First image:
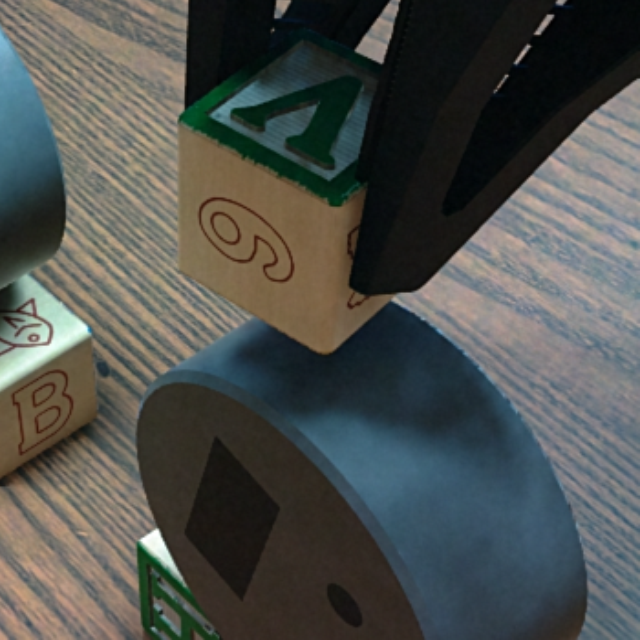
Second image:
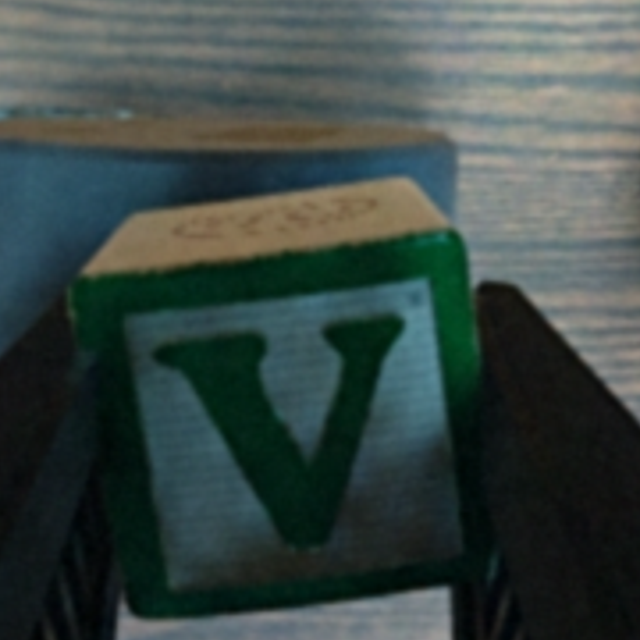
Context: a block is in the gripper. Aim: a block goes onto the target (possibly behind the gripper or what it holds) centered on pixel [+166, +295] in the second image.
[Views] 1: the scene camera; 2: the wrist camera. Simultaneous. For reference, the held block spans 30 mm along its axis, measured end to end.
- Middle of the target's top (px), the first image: (360, 371)
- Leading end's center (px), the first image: (307, 263)
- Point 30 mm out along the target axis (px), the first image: (370, 228)
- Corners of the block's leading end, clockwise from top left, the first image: (172, 270), (291, 175), (443, 255), (326, 361)
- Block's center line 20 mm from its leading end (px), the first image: (314, 162)
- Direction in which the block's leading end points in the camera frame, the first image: [0.05, 0.71, 0.70]
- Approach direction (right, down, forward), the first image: [0.07, 0.70, 0.71]
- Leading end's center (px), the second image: (288, 336)
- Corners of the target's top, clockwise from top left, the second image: (90, 151), (246, 155), (242, 432), (90, 425)
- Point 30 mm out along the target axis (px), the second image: (130, 367)
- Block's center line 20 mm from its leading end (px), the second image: (289, 400)
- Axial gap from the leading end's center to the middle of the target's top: 12.6 mm
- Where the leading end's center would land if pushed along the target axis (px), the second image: (287, 309)
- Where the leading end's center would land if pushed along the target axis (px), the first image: (305, 320)

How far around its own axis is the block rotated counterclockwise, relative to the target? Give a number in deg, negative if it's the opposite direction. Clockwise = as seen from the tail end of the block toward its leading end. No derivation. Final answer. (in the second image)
9

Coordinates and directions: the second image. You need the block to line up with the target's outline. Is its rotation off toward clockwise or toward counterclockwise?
It's off toward counterclockwise.

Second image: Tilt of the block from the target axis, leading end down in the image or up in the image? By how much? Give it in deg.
1° up

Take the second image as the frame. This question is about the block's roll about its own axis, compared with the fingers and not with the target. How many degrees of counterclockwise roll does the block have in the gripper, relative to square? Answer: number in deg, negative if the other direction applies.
8

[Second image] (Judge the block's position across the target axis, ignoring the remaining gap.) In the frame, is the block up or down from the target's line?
It's down from the line in the frame.

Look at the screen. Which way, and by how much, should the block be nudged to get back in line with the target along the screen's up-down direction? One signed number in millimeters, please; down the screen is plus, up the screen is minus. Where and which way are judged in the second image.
-1.4 mm

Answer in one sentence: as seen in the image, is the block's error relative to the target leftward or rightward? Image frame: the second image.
Its error is rightward.

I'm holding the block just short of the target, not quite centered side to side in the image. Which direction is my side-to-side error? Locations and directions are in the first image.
Leftward.

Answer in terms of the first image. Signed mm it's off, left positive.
8.9 mm
